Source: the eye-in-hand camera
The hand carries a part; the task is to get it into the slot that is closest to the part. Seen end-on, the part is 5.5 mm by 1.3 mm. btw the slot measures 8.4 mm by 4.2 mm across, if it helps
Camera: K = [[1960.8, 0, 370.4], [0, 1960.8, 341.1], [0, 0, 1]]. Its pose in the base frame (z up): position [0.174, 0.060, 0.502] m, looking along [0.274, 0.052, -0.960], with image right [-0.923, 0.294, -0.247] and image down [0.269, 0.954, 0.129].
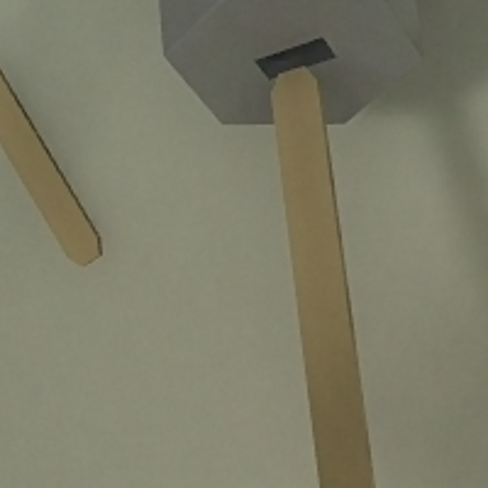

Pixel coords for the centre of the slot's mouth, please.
x=295, y=58

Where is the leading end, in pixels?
x=293, y=72

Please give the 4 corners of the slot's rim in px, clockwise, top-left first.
x=253, y=60, x=322, y=37, x=337, y=57, x=269, y=80

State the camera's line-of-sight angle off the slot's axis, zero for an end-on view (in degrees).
53 degrees

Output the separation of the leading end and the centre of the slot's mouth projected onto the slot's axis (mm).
1.6 mm

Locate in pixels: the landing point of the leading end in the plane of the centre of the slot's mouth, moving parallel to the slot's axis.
x=292, y=61

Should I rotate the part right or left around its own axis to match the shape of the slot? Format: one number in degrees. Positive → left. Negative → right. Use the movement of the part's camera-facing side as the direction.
+2

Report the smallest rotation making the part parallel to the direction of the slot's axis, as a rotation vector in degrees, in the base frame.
[5, 0, 1]

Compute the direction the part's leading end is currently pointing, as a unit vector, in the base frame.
[-0.02, -0.88, -0.48]

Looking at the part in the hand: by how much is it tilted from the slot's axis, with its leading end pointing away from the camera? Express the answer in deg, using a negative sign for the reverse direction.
-5

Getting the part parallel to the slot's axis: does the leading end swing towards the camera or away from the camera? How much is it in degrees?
Away, 5 degrees

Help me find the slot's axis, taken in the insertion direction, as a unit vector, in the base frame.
[0.00, -0.84, -0.54]
